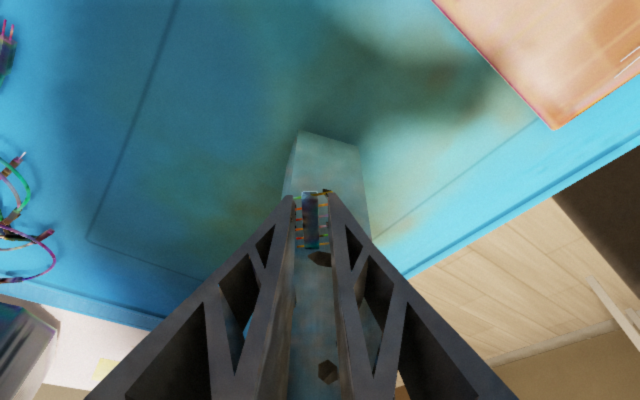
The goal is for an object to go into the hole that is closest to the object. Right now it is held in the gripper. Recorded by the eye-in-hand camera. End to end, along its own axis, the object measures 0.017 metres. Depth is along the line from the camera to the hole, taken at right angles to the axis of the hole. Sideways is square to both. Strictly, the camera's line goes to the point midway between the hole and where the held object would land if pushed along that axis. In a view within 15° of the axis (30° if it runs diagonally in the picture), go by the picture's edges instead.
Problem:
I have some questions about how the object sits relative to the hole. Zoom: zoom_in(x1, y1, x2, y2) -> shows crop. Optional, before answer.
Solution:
zoom_in(220, 140, 390, 310)
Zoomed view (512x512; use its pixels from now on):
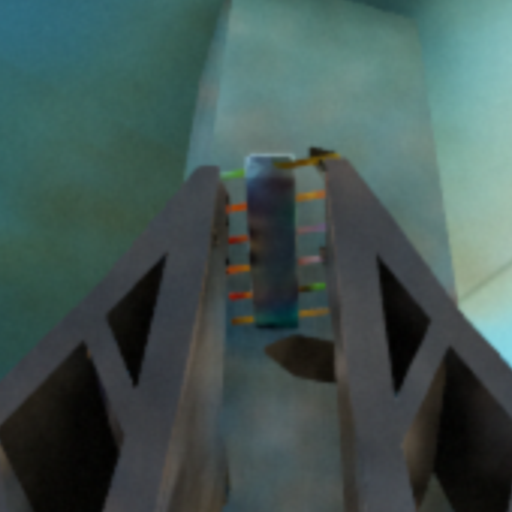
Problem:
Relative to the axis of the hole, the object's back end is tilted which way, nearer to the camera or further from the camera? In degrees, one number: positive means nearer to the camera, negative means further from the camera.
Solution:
+7
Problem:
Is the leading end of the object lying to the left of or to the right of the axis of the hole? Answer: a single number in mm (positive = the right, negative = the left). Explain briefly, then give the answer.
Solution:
Leading end at (284, 323), hole at (323, 360)
Gap along the axis ≈ 3.0 mm
Pushed straight in, it lands at (273, 345)
Its miss has a component of 51.3 px to the left
Scale that way ≈ 12.5 px/mm
Offset = 51.3 / 12.5 = 4.1 mm
Answer: -4.1
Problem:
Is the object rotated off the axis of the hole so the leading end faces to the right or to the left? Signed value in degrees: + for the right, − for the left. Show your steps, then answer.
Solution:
Leading end at (284, 323)
10 mm back along its center line: (282, 234)
If it were straight, that would be at (326, 239)
The difference has a component of 40.4 px to the left
At about 14.16 px/mm, that's 40.4 / 14.16 = 2.9 mm
Its back end leans asin(2.9 / 10) = 17° that way, so its leading end points to the right
Answer: +17
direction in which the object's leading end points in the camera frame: [0.00, 0.73, 0.68]
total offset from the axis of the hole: 4.3 mm
